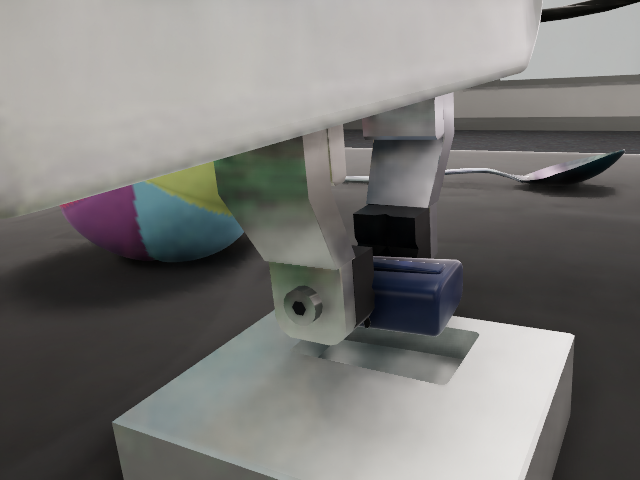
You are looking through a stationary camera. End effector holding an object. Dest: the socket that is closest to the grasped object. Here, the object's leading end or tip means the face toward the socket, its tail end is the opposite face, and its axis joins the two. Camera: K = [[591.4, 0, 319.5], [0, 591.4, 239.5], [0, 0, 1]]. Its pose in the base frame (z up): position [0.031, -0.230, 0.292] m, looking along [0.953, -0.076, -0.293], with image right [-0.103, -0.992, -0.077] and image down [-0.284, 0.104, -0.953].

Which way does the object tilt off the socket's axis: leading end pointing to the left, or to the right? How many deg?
0 degrees
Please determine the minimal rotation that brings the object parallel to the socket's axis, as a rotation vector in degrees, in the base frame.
[0, 0, 0]
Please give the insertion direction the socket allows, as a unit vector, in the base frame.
[0.00, 0.00, -1.00]
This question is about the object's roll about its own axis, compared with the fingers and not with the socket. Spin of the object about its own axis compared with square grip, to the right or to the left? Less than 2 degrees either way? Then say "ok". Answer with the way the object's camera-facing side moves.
Right
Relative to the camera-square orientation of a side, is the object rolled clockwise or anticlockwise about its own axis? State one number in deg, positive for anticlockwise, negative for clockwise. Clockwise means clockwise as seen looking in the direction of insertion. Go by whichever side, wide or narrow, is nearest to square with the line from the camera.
-22
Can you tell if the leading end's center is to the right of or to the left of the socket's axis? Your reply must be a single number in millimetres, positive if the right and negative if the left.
-2
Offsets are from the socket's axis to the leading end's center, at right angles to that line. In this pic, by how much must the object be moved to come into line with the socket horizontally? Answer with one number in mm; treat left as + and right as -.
-2 mm
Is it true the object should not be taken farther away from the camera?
Yes
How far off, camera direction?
6 mm too far from the camera.
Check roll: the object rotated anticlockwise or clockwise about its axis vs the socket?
Anticlockwise
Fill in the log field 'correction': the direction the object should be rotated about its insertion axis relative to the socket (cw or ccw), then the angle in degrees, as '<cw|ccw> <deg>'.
cw 4
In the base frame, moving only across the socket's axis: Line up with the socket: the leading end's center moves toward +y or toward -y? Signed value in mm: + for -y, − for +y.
1
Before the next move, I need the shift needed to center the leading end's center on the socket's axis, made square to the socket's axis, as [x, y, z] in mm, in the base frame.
[-6.0, -0.6, 0.0]
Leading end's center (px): [376, 312]
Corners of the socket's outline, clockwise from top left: [286, 352], [338, 309], [481, 332], [446, 386]
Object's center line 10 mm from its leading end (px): [374, 274]
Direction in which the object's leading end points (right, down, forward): [0.07, 0.95, 0.29]
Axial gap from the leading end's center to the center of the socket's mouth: 5 mm
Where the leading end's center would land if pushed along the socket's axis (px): [377, 331]
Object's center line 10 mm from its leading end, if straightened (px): [374, 274]
